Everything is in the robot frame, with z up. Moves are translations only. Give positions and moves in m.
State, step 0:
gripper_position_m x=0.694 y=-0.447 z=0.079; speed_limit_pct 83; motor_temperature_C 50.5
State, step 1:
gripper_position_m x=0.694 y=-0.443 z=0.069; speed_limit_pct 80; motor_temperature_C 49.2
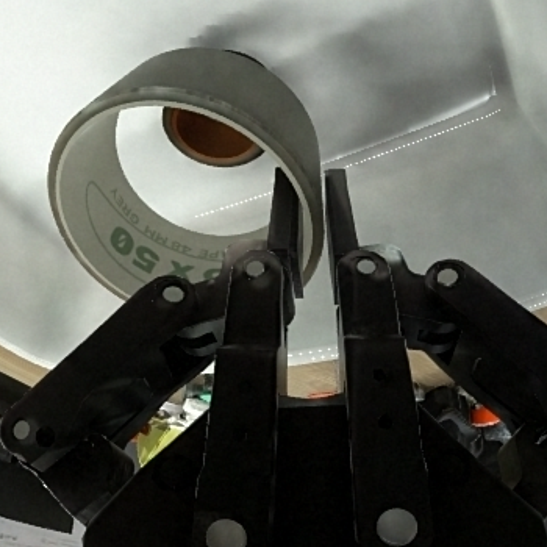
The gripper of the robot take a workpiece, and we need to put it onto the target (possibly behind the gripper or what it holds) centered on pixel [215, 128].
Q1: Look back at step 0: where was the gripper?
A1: x=0.694 y=-0.447 z=0.079
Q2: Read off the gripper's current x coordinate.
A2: 0.694
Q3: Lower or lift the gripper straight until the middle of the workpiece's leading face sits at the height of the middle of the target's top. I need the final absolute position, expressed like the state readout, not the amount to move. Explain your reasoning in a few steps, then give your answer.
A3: Now at x=0.694 y=-0.443 z=0.069
Move by x=0.000 y=0.000 z=-0.016
x: 0.694 + 0.000 = 0.694
y: -0.443 + 0.000 = -0.443
z: 0.069 - 0.016 = 0.053
=> x=0.694 y=-0.443 z=0.053
